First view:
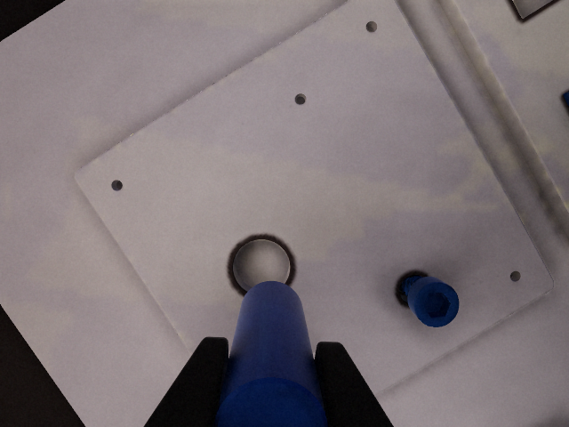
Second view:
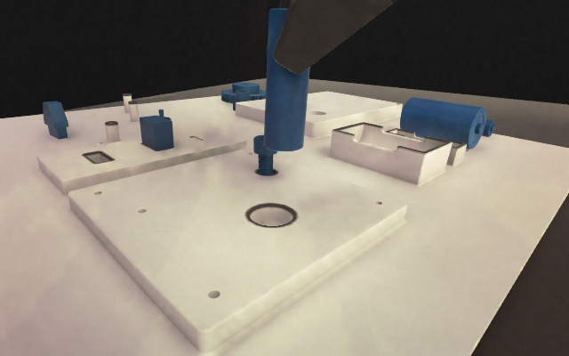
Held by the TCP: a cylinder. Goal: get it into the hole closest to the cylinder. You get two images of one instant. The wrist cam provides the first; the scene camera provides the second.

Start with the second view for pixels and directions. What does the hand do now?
Shift the cylinder 3.9 mm left and 4.3 mm closer to the camera. Then push it straight in.
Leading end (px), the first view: (271, 311)
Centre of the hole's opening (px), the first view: (261, 268)
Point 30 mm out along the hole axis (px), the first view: (258, 294)
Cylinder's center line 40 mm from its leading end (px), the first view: (272, 398)
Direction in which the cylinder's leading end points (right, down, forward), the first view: [-0.03, -0.11, 0.99]
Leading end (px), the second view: (283, 147)
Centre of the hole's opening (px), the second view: (271, 214)
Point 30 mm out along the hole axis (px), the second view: (273, 145)
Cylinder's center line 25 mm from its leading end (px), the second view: (287, 82)
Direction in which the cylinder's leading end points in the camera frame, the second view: [-0.06, 0.93, 0.37]
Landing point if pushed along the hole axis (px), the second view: (281, 210)
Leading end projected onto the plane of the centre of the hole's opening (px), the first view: (271, 283)
